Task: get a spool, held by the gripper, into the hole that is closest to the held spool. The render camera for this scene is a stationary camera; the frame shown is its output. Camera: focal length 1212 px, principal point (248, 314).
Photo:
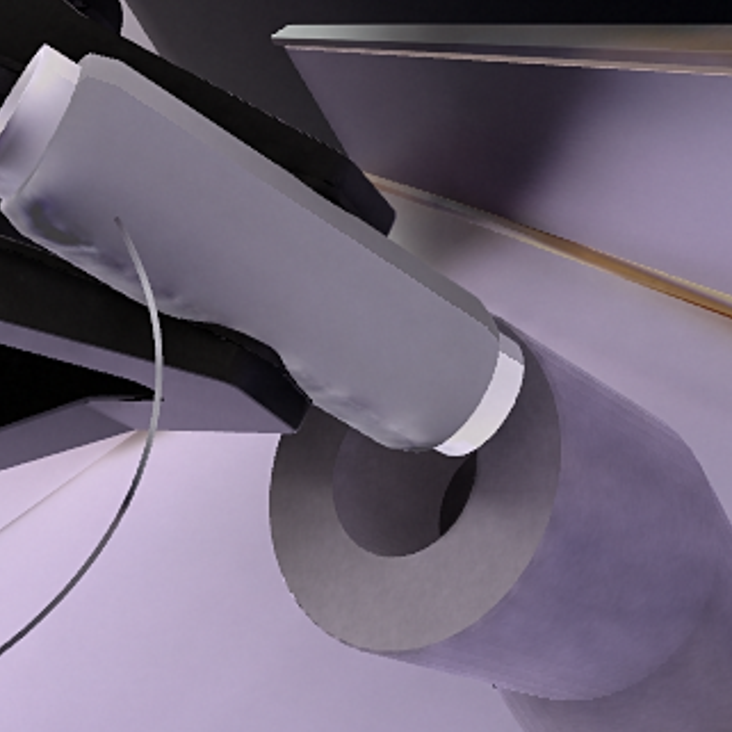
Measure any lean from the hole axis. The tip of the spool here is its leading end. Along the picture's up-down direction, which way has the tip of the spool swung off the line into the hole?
Downward
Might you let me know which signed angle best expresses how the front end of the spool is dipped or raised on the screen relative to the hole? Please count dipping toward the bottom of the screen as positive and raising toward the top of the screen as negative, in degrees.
+4.2°
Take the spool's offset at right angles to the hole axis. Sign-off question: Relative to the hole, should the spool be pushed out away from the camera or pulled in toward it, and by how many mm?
Out away from the camera, 7.6 mm
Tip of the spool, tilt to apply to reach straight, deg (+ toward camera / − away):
-21.5°
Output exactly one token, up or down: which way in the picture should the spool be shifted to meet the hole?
down
